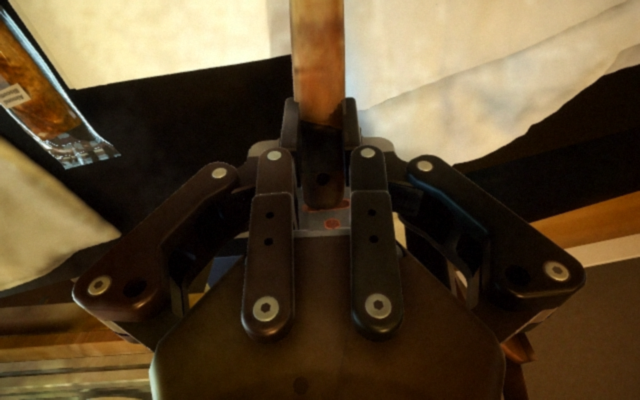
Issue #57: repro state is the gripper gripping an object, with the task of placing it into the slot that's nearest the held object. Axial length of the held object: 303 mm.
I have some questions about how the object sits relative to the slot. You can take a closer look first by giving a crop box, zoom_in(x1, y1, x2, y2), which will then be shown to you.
zoom_in(230, 60, 420, 250)
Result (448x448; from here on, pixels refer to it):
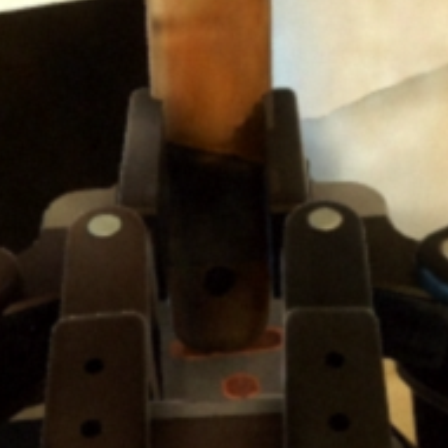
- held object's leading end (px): (221, 344)
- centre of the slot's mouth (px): (231, 341)
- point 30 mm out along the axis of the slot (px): (228, 236)
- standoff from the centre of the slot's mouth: 0.001 m
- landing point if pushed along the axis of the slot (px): (221, 348)
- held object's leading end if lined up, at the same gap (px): (231, 337)
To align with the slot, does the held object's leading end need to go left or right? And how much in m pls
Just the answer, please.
right, 0.003 m
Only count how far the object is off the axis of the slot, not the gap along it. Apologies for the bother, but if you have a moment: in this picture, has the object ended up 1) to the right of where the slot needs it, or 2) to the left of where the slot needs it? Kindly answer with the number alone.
2
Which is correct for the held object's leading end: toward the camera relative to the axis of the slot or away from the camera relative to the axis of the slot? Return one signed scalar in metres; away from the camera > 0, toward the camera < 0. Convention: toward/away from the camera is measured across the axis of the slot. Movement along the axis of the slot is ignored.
-0.002
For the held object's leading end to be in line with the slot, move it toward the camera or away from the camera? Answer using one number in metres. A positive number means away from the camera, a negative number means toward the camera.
0.002
